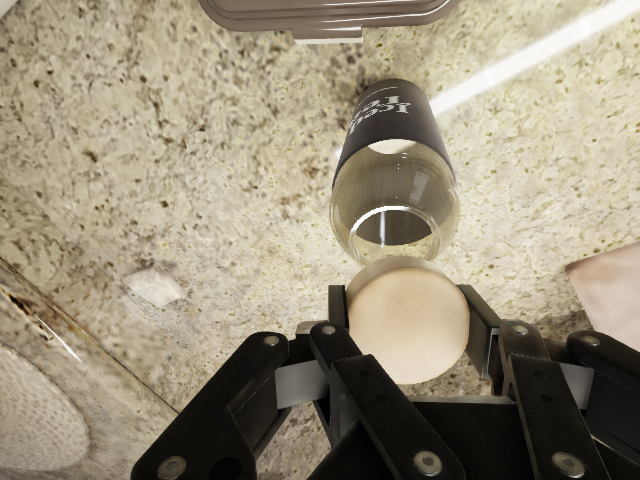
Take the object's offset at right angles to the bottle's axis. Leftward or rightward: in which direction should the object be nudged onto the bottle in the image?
Leftward
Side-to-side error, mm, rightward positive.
2 mm
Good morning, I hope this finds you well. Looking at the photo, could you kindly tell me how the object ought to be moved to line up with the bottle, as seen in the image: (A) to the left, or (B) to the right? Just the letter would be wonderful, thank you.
A
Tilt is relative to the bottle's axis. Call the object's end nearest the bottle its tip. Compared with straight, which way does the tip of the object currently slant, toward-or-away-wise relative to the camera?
Away from the camera
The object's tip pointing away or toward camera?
away
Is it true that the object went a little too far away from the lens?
Yes
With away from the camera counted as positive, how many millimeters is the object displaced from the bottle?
21 mm
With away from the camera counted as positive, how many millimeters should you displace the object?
-21 mm
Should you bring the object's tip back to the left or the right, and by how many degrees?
The right, 10°
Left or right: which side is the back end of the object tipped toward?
Right
